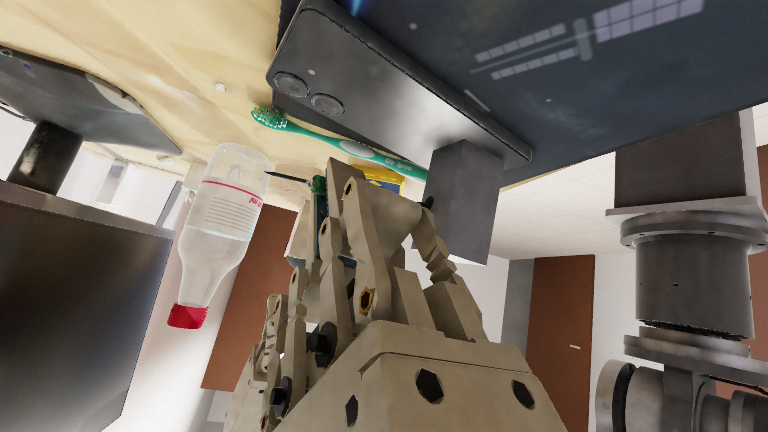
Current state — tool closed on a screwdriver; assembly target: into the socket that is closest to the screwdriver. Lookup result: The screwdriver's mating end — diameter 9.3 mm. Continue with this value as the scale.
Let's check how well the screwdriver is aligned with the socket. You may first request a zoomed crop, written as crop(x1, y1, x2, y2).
crop(380, 160, 480, 260)
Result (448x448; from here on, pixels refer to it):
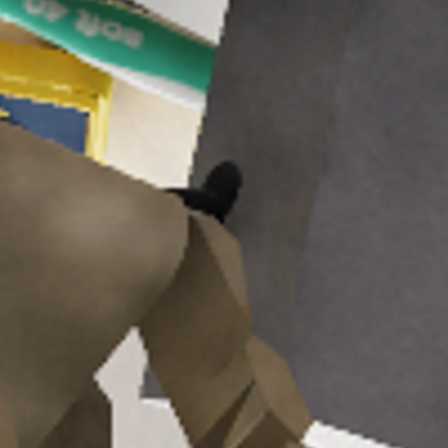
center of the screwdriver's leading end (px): (205, 221)
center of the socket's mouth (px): (218, 192)
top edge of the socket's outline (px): (231, 161)
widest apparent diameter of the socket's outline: 66 px
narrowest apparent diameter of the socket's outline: 37 px
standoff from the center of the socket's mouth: 2.4 mm
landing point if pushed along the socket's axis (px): (217, 226)
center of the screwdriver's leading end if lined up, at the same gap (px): (206, 187)

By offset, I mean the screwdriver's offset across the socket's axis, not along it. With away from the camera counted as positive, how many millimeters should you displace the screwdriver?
3.1 mm

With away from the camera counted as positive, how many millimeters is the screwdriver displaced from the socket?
-3.1 mm

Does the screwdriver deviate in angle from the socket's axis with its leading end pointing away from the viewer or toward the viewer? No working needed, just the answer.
away

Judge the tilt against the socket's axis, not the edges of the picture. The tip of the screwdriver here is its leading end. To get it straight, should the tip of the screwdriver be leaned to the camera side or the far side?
Lean it 13° to the camera side.

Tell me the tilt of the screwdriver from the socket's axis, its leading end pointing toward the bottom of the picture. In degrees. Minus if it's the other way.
-6
